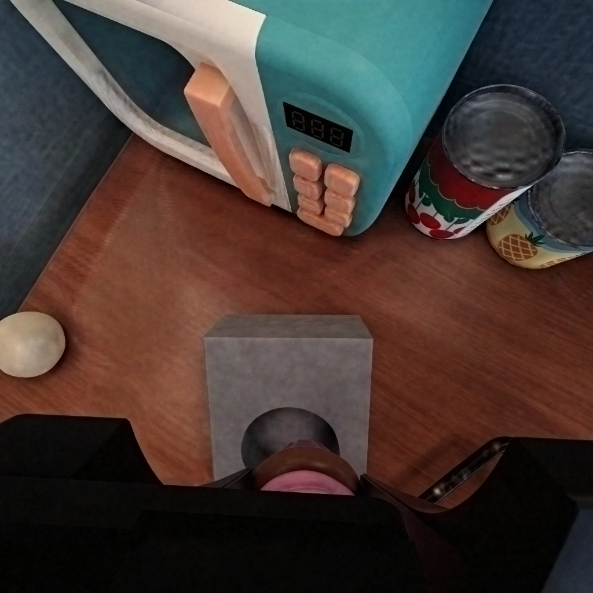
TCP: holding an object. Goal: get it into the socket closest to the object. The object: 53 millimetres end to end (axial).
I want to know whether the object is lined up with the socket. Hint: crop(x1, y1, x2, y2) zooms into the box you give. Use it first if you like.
crop(200, 350, 410, 560)
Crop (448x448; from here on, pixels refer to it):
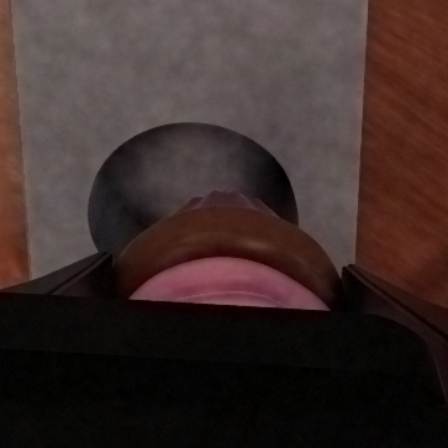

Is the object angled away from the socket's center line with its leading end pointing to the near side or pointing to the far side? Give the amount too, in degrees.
1 degree to the near side

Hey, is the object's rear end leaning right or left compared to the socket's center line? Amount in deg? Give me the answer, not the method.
1 degree right

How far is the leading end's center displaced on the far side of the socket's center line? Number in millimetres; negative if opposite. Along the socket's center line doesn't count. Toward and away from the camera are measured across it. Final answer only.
-1

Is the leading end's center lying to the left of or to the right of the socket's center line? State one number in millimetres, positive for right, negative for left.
8

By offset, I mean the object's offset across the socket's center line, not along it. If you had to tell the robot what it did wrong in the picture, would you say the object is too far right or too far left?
I'd say it's too far right.

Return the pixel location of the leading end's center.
[225, 235]

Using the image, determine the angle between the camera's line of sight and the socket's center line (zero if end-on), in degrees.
40

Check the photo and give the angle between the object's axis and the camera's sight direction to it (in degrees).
42

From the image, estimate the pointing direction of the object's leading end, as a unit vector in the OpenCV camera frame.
[0.03, -0.23, 0.97]

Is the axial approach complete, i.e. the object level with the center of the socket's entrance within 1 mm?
No

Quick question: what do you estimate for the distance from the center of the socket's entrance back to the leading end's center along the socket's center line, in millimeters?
6

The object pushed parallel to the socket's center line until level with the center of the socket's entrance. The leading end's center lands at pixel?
[225, 218]
